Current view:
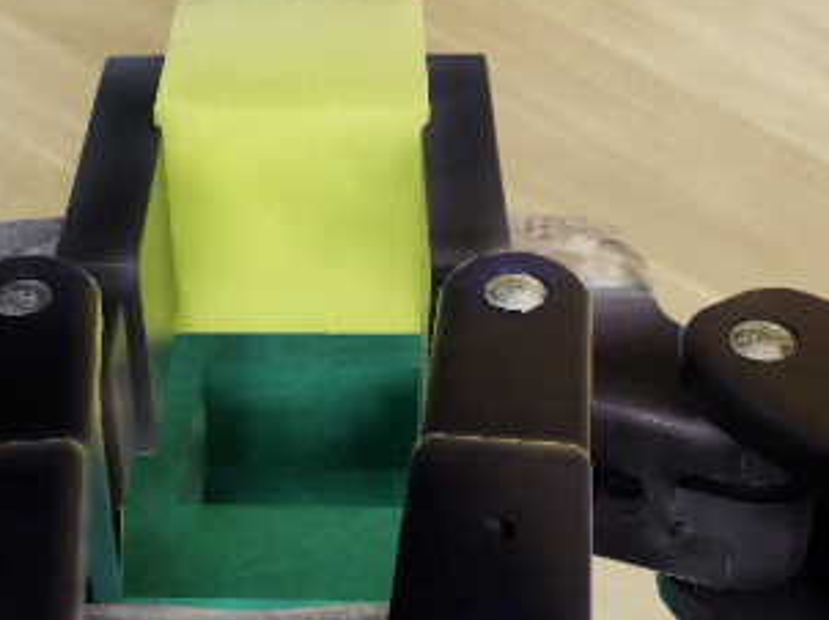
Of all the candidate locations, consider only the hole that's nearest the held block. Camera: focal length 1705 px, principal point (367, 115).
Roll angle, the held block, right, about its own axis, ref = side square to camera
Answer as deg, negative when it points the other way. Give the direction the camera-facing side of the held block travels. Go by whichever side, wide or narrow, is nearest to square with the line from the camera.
-3

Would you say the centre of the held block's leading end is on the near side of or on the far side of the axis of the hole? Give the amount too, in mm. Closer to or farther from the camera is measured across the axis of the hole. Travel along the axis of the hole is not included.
Near side, 5.0 mm

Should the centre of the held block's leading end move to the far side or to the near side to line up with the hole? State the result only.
Far side

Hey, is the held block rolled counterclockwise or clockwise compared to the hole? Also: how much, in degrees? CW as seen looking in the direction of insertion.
Counterclockwise, 1°

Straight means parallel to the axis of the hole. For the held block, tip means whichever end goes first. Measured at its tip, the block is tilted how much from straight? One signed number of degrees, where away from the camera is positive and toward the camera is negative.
+3°

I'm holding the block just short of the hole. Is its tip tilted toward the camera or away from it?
Away from the camera.
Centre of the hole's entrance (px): (305, 431)
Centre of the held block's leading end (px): (300, 263)
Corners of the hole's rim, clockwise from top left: (202, 364), (419, 367), (421, 507), (177, 503)
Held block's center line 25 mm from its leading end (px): (296, 57)
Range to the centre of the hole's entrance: 20.3 cm
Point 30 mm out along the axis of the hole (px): (302, 208)
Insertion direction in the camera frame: [0.00, 0.90, 0.44]
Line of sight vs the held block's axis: 56°
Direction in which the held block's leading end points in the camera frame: [0.00, 0.87, 0.49]
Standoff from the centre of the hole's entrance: 26.0 mm
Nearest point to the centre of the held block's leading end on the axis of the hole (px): (302, 239)
